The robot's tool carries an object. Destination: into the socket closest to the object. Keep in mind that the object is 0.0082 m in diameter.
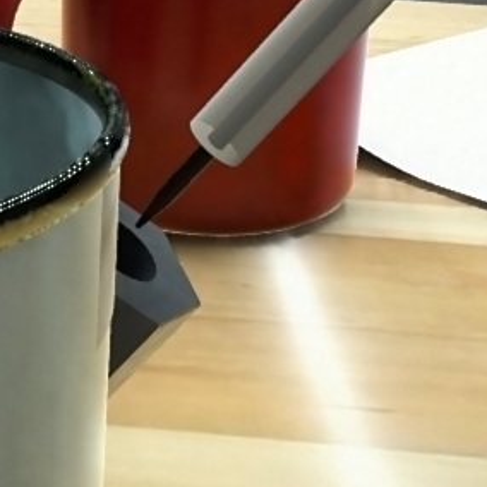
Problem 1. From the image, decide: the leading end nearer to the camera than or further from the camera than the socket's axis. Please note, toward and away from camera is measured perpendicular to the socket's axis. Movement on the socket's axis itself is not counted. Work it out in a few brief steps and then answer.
Leading end at (137, 226), socket at (120, 246)
Gap along the axis ≈ 5.5 mm
Pushed straight in, it lands at (111, 254)
Its miss has a component of 11.9 px nearer to the camera
Scale that way ≈ 3.21 px/mm
Offset = 11.9 / 3.21 = 3.7 mm
=> Nearer
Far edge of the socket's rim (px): (133, 232)
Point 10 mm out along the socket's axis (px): (167, 197)
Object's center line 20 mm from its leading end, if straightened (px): (235, 120)
